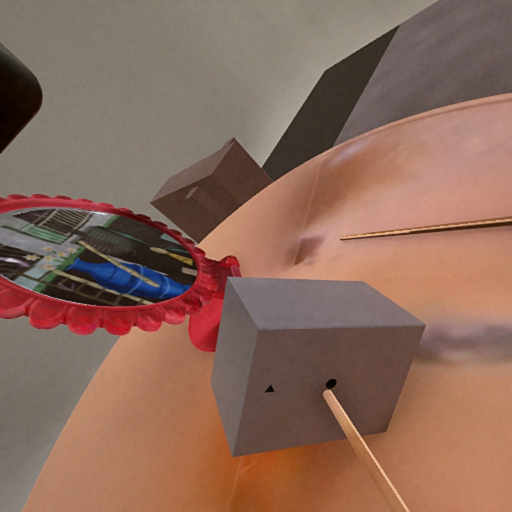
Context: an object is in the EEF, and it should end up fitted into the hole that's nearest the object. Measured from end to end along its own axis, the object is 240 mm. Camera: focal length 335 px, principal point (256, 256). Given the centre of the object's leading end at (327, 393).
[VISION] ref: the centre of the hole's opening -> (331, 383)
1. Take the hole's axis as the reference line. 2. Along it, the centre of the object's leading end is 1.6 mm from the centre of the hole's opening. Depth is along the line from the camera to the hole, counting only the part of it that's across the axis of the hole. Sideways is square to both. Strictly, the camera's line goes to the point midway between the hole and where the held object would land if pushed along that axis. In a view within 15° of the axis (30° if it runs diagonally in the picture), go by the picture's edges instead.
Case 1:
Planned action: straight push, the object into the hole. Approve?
No. Tilt the object's back end 2° to the right and 12° further from the camera, pivoting on its leading end. Shift the object 3.7 mm to the right and 1.5 mm nearer to the camera. Then guide it straight in.
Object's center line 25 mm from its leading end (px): (355, 439)
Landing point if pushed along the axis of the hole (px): (325, 391)
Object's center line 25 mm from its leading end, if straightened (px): (364, 445)
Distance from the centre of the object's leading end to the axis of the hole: 4.0 mm
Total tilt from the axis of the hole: 12°
